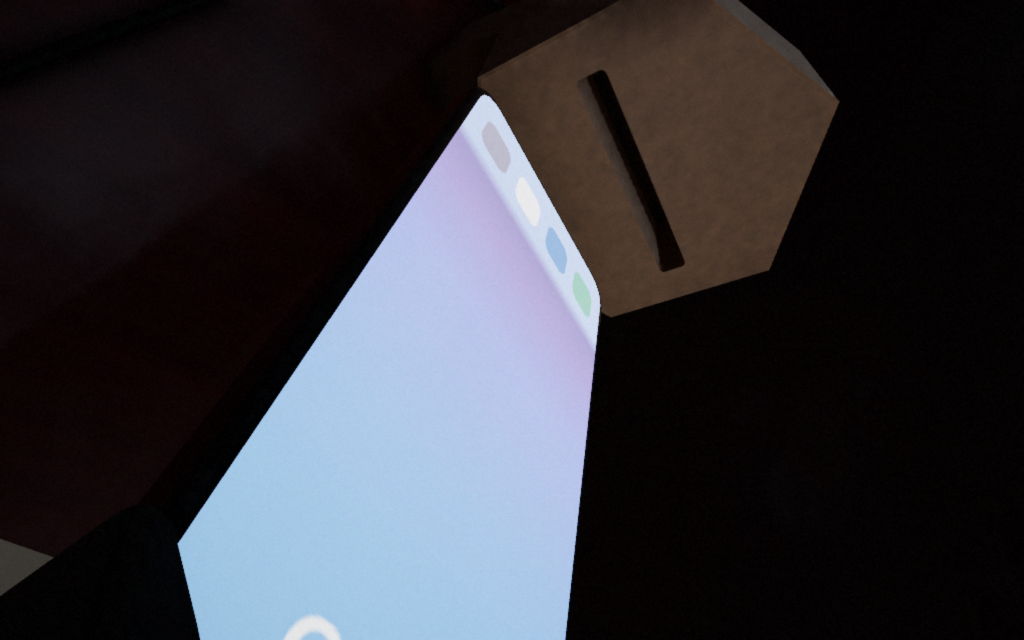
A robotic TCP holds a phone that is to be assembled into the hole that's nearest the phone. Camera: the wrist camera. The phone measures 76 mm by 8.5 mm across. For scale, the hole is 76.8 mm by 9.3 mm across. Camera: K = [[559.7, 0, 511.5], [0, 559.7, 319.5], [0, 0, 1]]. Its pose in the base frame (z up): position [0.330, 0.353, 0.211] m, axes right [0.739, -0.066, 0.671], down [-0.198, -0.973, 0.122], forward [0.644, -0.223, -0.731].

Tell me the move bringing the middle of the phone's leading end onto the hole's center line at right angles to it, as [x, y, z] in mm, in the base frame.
[21.3, -8.5, 20.2]
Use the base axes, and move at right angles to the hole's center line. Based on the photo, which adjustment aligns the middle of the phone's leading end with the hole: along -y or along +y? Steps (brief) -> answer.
Move right ≈ 29.8 mm, along [0.64, -0.09, 0.76]
Move farther from the camera ≈ 6.9 mm, along [0.32, -0.87, -0.37]
y: 29.8 × -0.09 + 6.9 × -0.87 = -8.7 mm
Answer: -y
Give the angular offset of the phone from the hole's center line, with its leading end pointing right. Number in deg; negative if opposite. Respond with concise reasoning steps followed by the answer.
Leading end at (538, 202)
50 mm back along its center line: (506, 306)
If it were straight, that would be at (518, 314)
The difference has a component of 11.7 px left
At about 4.33 px/mm, that's 11.7 / 4.33 = 2.7 mm
Its rear end leans asin(2.7 / 50) = 3° that way, so its leading end points right
Answer: +3
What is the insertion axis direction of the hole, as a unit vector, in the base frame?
[0.70, 0.48, -0.53]
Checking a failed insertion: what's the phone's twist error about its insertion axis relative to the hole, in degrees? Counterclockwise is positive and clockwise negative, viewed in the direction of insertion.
2°
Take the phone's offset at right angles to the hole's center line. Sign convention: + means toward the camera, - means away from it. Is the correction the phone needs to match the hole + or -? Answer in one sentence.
The correction is -.
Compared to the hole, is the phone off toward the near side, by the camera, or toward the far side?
Toward the near side, 6.9 mm.
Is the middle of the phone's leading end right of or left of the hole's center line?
Left
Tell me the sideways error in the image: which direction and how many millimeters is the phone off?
Left, 29.8 mm
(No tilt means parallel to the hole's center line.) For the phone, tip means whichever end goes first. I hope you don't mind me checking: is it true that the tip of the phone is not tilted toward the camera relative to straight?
Yes
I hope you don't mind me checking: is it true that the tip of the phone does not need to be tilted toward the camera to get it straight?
No
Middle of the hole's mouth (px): (636, 183)
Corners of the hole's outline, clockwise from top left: (574, 82), (604, 67), (686, 264), (661, 273)
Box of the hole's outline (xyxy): [574, 67, 686, 273]
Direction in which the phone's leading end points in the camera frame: [0.18, -0.63, 0.75]
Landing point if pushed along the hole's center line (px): (545, 162)
